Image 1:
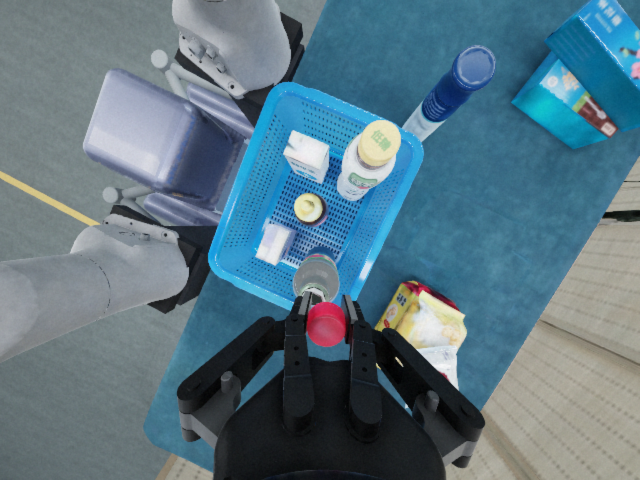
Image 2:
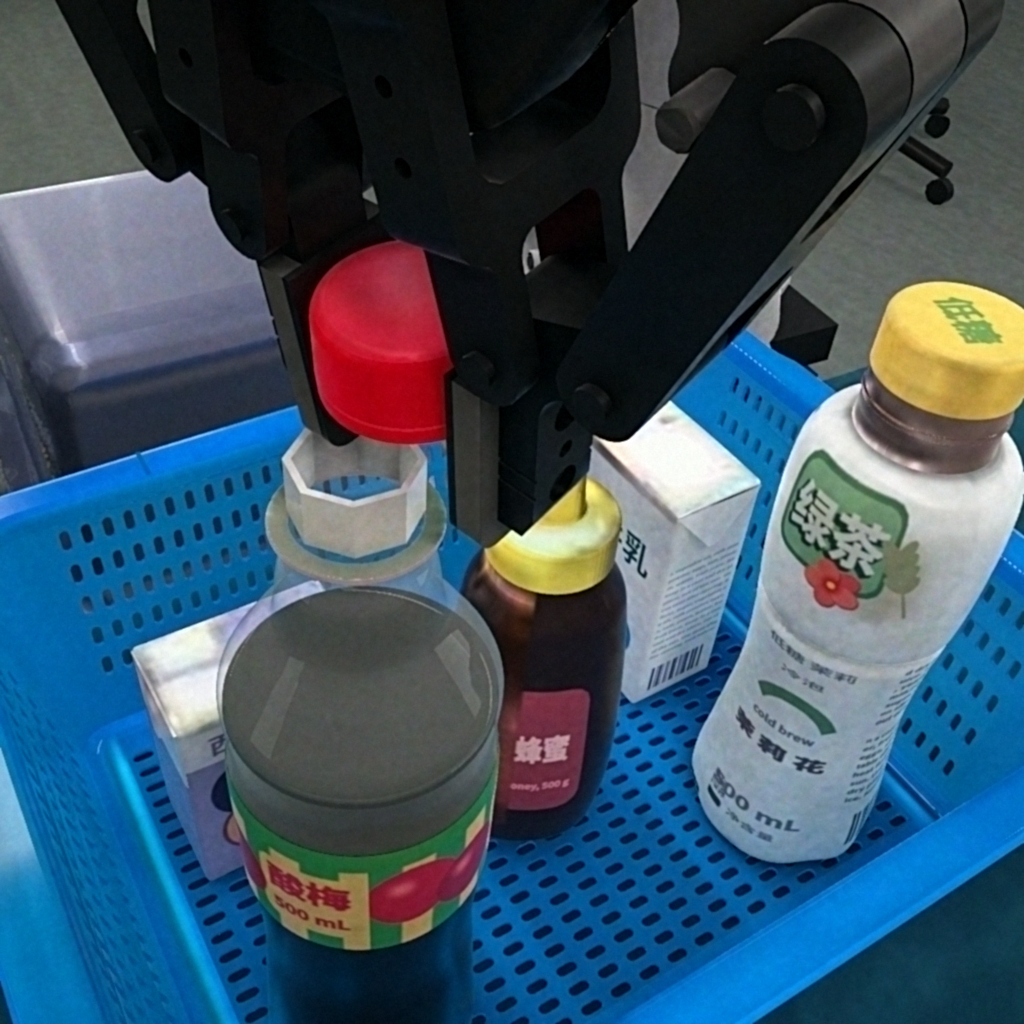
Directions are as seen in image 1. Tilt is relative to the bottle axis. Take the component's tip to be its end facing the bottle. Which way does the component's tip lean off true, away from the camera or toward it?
Toward
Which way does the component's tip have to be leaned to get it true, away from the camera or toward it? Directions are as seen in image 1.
Away
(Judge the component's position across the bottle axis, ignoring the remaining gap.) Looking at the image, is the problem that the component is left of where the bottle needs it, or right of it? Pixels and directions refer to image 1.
It's right of it.
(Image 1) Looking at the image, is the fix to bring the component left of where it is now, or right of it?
The fix is to bring it left.
